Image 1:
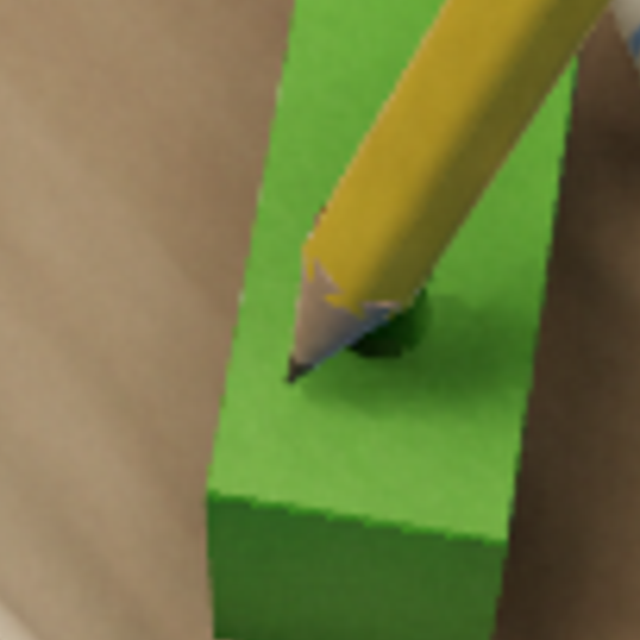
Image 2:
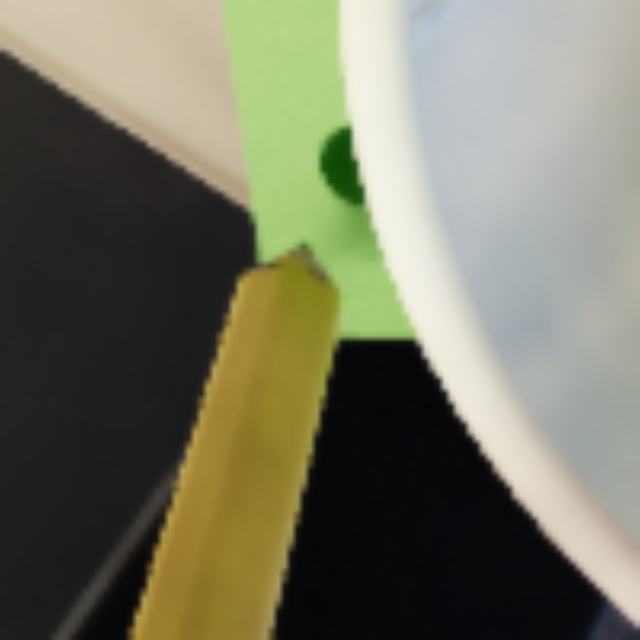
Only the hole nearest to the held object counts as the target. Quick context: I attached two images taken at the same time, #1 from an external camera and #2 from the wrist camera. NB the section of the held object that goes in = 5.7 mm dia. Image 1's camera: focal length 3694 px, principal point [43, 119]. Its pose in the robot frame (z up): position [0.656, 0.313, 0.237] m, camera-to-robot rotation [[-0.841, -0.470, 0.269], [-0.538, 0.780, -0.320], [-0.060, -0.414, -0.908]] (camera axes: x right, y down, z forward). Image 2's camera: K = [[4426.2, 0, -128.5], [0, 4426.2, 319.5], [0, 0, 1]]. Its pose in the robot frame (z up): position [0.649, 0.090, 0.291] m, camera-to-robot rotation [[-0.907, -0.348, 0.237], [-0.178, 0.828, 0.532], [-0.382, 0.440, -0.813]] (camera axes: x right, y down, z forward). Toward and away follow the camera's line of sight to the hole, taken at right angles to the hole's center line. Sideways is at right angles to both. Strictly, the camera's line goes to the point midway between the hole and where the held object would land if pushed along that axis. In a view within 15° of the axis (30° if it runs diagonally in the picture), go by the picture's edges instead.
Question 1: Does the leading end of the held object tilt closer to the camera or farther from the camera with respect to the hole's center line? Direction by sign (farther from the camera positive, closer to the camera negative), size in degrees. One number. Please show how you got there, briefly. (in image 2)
If it were straight, the held object would be seen about 31° from end-on
It's seen about 16° from end-on
Its rear end leans 31 - 16 = 15° closer to the camera, so its leading end points farther from the camera
=> 15
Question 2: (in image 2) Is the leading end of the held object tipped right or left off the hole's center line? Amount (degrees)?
Left, 6 degrees
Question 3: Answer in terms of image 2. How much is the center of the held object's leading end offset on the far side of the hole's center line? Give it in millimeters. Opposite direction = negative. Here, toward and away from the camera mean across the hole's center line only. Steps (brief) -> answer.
Image 2: leading end at [304, 246], hole at [362, 166]
Image 1: leading end at [289, 381], hole at [380, 312]
Let g be the gap along the axis, d the offset away from image 2's camera, and s the offset to the right in image 2
s ≈ -0.1 mm
In image 2 it looks 6.9 mm out along the axis: 0.5 g + 0.86 d = 6.9
In image 1 it looks -4.6 mm out along the axis: 0.37 g - 0.67 d - 0.65 s = -4.6
Solving: g = 0.9 mm, d = 7.5 mm
=> 7.5
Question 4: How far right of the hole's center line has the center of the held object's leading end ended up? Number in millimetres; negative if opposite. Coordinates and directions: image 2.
-0.1
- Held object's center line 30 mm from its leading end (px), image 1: [441, 138]
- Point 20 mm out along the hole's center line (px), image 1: [388, 182]
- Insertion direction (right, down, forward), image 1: [0.06, 0.41, 0.91]
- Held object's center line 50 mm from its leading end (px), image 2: [244, 474]
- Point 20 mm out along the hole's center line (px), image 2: [273, 292]
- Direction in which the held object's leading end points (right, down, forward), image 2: [0.16, -0.29, 0.94]
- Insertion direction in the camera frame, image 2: [0.38, -0.44, 0.81]
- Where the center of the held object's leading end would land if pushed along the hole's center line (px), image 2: [308, 240]
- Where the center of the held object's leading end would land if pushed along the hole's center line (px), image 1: [289, 386]
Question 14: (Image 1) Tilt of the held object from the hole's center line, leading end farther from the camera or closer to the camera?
Closer
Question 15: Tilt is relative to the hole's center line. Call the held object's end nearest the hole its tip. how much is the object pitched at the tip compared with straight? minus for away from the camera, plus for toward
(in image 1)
+7°
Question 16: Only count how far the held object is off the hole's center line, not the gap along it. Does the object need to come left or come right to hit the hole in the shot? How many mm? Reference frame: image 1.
Right, 5.4 mm
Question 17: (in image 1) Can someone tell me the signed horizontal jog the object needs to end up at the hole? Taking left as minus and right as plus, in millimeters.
+5.4 mm
